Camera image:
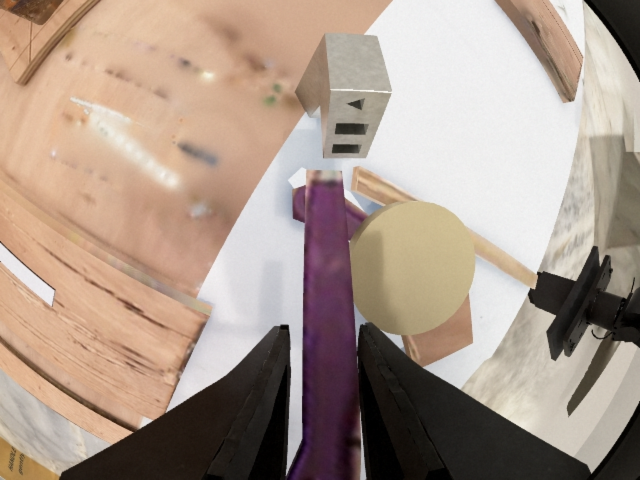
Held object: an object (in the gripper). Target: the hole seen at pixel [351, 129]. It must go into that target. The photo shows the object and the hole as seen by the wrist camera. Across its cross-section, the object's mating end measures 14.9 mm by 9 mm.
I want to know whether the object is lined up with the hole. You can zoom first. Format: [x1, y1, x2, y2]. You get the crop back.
[170, 50, 510, 390]
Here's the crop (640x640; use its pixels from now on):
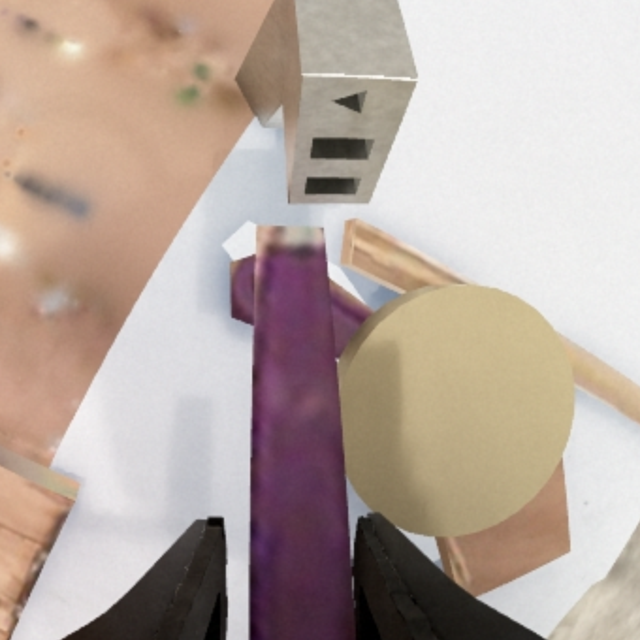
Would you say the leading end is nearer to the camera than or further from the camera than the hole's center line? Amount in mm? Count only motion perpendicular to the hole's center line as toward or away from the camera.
14.6 mm nearer
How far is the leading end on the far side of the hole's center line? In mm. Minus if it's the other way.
-14.6
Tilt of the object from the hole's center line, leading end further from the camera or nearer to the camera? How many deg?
3.6 degrees further
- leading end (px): [290, 234]
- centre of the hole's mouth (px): [341, 148]
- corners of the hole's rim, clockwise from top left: [313, 137], [374, 138], [367, 159], [309, 159]
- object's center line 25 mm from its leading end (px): [293, 347]
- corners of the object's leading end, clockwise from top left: [256, 225], [323, 223], [321, 243], [258, 245]
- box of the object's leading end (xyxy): [256, 223, 323, 245]
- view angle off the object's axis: 61.3 degrees
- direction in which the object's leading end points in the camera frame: [-0.02, -0.96, 0.26]
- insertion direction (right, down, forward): [-0.04, -0.98, 0.20]
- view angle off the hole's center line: 55.9 degrees
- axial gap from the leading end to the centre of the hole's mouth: 30.9 mm
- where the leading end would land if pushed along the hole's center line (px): [283, 119]
